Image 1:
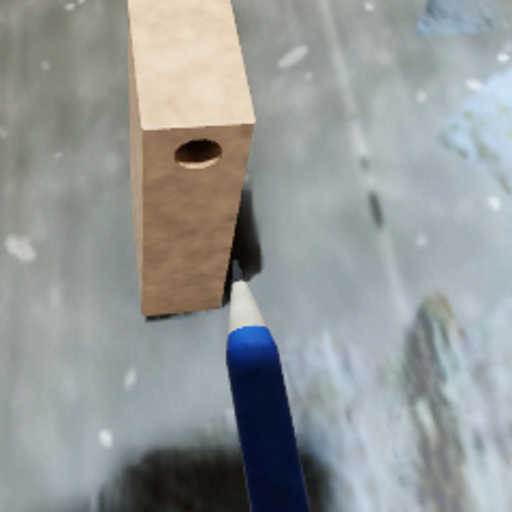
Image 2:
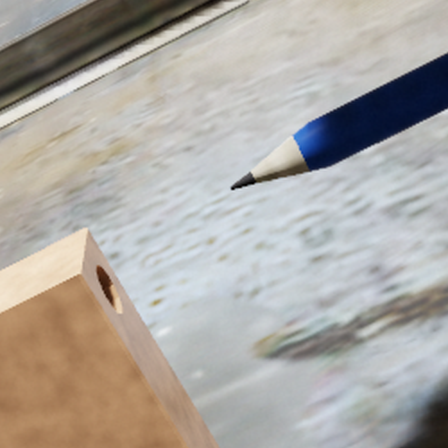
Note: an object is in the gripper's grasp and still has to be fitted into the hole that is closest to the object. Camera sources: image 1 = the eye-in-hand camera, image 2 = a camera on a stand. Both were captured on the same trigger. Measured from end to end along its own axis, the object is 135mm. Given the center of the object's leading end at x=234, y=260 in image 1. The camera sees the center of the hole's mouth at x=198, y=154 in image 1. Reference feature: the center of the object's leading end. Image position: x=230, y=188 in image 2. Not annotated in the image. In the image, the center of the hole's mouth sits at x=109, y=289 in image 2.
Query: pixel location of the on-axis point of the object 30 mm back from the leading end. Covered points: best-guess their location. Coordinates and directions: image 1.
x=271, y=461

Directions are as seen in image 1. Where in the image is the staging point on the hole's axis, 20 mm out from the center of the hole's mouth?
x=213, y=255

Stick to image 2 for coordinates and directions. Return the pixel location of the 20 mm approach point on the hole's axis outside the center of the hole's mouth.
x=222, y=233

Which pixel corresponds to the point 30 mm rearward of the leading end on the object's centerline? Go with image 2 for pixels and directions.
x=409, y=100

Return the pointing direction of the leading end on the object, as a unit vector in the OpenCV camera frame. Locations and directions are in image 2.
[-0.89, 0.44, 0.12]

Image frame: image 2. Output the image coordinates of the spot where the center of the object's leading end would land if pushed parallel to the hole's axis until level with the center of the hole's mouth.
x=93, y=257

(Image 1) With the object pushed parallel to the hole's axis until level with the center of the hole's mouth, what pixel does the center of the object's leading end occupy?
x=213, y=135

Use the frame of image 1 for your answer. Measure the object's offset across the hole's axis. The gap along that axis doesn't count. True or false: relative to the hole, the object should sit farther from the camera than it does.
True

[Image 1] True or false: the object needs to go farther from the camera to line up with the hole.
True
